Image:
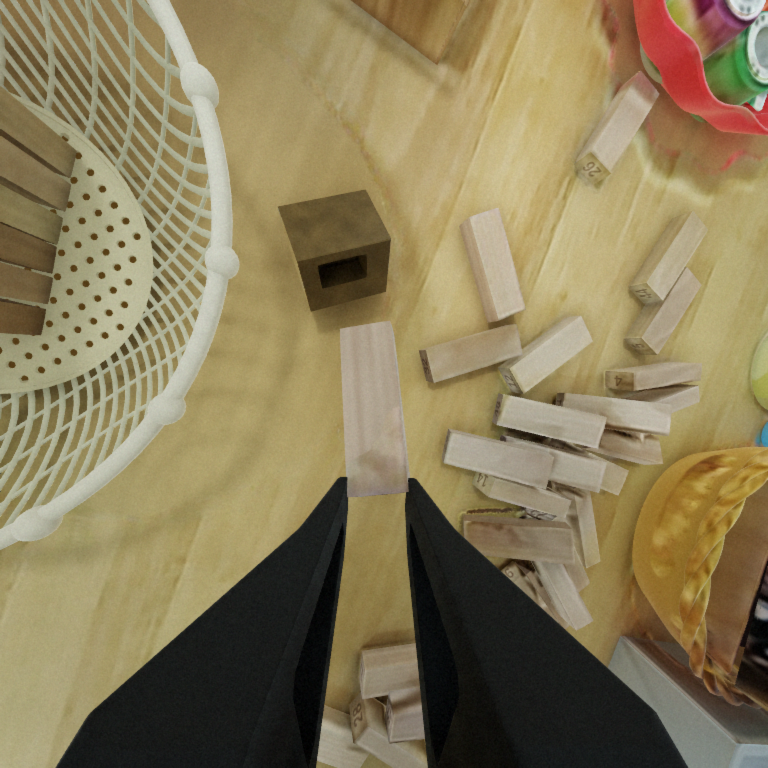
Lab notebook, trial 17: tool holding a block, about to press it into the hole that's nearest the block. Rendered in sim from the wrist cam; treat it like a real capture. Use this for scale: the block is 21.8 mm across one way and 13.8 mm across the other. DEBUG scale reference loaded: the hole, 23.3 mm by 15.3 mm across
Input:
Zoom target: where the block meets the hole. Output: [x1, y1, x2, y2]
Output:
[240, 120, 630, 510]
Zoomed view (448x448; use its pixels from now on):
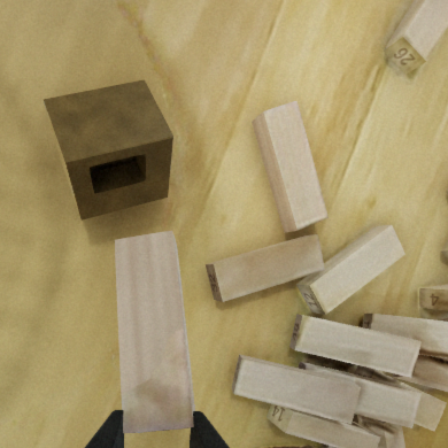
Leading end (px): [147, 243]
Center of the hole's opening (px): [119, 174]
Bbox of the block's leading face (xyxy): [114, 229, 177, 255]
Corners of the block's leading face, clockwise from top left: [114, 239], [172, 229], [177, 247], [124, 255]
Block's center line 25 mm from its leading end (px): [152, 306]
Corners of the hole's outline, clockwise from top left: [88, 167], [145, 153], [145, 181], [94, 194]
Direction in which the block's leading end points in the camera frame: [-0.09, -0.94, 0.32]
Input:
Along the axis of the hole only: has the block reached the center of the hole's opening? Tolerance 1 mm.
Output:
No
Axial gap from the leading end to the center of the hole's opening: 35.4 mm
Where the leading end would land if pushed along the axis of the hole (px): [118, 174]
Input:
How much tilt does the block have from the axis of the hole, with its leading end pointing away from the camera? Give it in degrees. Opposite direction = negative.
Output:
-1
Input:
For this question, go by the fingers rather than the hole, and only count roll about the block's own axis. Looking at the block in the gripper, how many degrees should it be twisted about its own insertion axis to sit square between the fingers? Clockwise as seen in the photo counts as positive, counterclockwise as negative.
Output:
11°
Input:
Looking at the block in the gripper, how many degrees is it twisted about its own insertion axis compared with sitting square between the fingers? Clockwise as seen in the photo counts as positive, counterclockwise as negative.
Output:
-11°
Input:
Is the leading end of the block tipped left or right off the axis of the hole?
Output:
Right
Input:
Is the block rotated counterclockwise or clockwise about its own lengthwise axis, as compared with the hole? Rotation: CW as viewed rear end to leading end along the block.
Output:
Counterclockwise
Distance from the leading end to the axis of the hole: 0.6 mm
